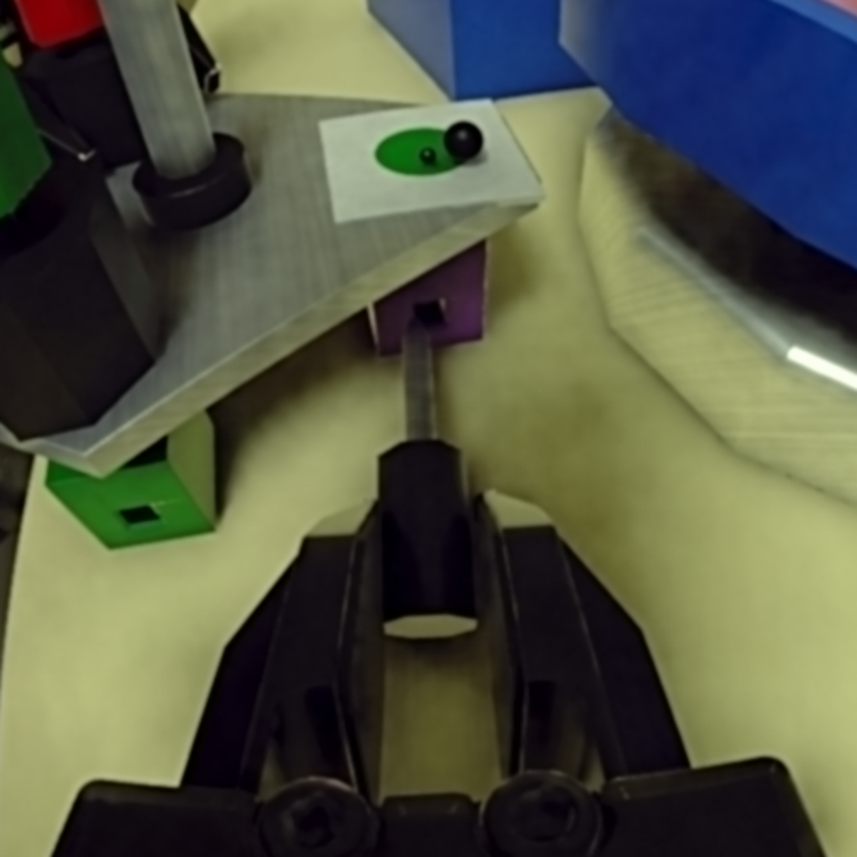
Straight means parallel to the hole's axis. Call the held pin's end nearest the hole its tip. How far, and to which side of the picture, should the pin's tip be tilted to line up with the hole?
8.5° to the left

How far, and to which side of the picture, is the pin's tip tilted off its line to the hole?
8.5° to the right

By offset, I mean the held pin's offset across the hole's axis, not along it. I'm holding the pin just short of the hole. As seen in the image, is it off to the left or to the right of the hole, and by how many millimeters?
To the left, 3.0 mm

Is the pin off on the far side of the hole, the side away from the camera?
No

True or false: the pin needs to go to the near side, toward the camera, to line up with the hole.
False

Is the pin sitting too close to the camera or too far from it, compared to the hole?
Too close

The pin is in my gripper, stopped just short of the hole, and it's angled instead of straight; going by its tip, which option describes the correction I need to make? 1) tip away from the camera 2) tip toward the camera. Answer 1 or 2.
1

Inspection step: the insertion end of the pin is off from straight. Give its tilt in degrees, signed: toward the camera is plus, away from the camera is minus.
3.1°
